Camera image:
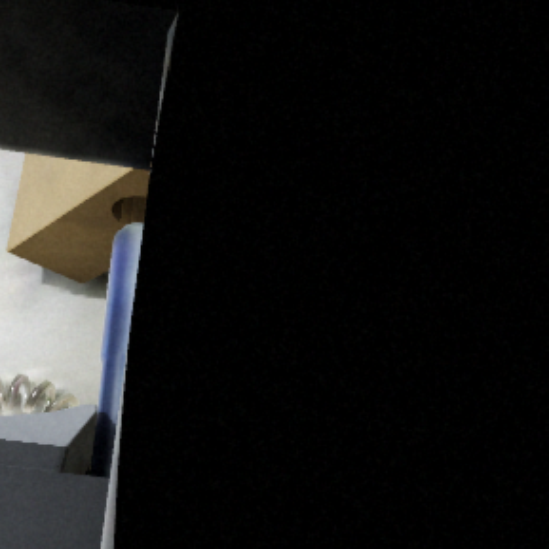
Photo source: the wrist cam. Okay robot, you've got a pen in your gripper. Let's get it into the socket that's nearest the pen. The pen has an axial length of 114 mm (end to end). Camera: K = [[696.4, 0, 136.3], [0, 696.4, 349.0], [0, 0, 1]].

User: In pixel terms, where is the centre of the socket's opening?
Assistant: (143, 214)
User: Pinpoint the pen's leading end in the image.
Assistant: (141, 235)
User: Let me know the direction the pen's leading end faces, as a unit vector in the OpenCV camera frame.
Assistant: [0.08, -0.89, 0.45]
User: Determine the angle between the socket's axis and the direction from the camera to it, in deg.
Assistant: 59°
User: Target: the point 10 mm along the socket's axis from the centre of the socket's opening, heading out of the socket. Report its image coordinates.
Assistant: (139, 251)
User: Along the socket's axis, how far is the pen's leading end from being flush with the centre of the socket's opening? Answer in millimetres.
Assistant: 3.2 mm
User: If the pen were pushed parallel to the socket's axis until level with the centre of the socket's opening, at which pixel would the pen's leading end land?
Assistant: (142, 223)
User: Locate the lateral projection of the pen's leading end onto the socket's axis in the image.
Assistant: (142, 226)
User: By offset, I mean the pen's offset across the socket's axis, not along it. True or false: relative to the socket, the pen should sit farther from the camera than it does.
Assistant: False
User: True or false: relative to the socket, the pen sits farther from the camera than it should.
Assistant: True
